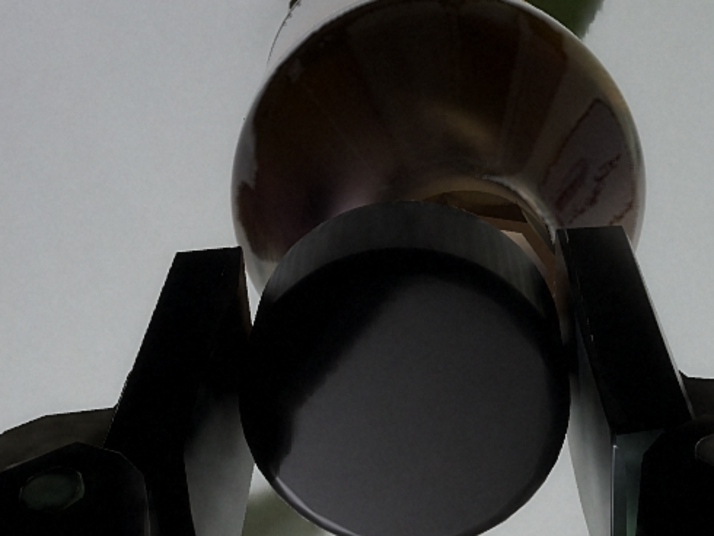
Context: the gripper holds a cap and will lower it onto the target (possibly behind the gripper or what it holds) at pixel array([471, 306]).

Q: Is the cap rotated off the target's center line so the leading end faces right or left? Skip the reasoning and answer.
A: Right

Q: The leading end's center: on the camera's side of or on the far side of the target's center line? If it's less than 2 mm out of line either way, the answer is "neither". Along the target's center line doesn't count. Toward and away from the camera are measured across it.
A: Camera's side

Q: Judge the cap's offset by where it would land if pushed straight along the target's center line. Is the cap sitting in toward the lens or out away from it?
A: in

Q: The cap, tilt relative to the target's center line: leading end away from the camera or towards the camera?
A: Towards

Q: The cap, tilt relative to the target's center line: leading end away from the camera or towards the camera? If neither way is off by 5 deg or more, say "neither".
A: neither

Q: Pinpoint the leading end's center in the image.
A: (406, 345)

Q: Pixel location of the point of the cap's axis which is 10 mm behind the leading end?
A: (404, 386)

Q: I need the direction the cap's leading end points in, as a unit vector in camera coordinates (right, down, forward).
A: [0.08, -0.31, 0.95]

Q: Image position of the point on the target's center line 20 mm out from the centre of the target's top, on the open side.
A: (489, 363)

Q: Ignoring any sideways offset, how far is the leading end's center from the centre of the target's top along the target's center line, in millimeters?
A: 32.9 mm

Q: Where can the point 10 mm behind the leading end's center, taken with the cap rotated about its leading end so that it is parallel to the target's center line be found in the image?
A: (411, 381)

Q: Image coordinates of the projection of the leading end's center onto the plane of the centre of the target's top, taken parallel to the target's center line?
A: (393, 254)

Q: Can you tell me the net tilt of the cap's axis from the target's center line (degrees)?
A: 5
